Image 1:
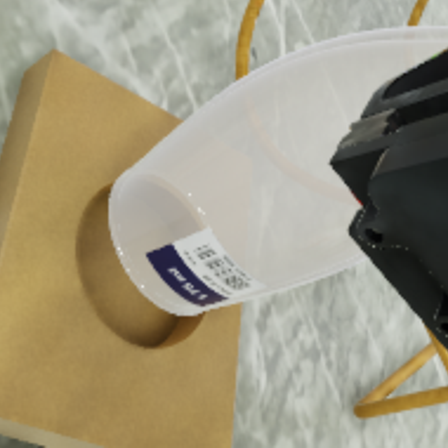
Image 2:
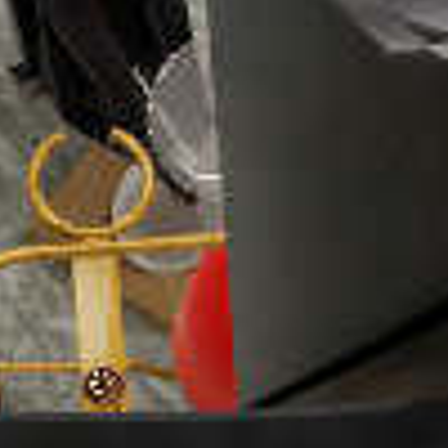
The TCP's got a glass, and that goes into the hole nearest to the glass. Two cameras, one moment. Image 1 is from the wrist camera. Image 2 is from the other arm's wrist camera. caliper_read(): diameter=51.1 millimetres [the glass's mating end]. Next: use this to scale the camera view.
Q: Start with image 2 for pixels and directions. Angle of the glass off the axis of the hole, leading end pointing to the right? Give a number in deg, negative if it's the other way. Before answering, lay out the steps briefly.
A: Leading end at (160, 228)
50 mm back along its center line: (174, 209)
If it were straight, that would be at (164, 191)
The difference has a component of 11.5 px to the right
At about 2.02 px/mm, that's 11.5 / 2.02 = 5.7 mm
Its rear end leans asin(5.7 / 50) = 7° that way, so its leading end points to the left
Answer: -7
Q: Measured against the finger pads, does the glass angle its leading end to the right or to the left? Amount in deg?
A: 0 degrees
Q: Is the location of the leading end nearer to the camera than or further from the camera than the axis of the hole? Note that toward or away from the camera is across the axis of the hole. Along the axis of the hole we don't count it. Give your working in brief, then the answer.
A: Image 2: leading end at (160, 228), hole at (152, 227)
Image 1: leading end at (165, 239), hole at (148, 260)
Let g be the gap along the axis, d the offset away from image 2's camera, and s the offset to the right in image 2
s ≈ 4.3 mm
In image 2 it looks 0.3 mm out along the axis: 0.37 g + 0.93 d - 0.01 s = 0.3
In image 1 it looks 7.2 mm out along the axis: 0.65 g - 0.75 d + 0.11 s = 7.2
Solving: g = 7.4 mm, d = -2.6 mm
Answer: nearer
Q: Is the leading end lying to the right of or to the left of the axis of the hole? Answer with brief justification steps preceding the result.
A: Leading end at (160, 228), hole at (152, 227)
Gap along the axis ≈ 7.3 mm
Pushed straight in, it lands at (159, 232)
Its miss has a component of 8.1 px to the right
Scale that way ≈ 1.87 px/mm
Offset = 8.1 / 1.87 = 4.3 mm
Answer: right
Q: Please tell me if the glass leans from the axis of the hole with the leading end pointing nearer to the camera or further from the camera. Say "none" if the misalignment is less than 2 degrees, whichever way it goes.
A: further
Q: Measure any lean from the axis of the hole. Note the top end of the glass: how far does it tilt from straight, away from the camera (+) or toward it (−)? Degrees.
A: -10°
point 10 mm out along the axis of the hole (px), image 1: (168, 252)
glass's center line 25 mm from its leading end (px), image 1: (226, 206)
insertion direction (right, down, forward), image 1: [-0.64, 0.37, 0.68]
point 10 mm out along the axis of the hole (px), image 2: (152, 221)
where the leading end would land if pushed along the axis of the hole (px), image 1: (150, 245)
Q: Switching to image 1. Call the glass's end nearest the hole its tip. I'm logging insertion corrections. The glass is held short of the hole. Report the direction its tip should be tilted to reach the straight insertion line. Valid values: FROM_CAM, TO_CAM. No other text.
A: FROM_CAM
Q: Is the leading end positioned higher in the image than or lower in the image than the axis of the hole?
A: higher
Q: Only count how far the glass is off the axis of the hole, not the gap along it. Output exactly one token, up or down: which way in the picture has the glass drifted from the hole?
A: up
